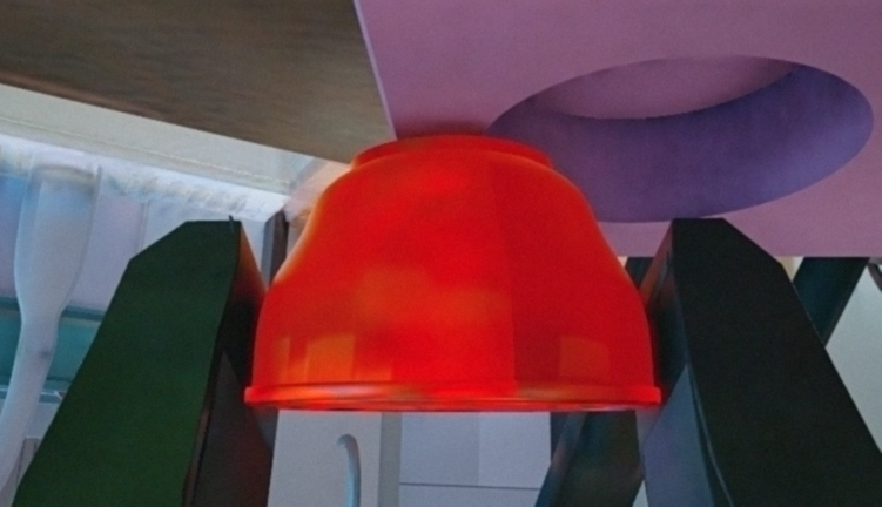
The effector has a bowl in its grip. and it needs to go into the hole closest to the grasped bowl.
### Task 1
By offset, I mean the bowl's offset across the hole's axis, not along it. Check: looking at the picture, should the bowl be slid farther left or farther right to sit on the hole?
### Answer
Farther right
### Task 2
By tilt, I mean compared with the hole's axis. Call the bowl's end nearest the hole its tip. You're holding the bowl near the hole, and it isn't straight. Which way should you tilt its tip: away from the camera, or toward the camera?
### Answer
away
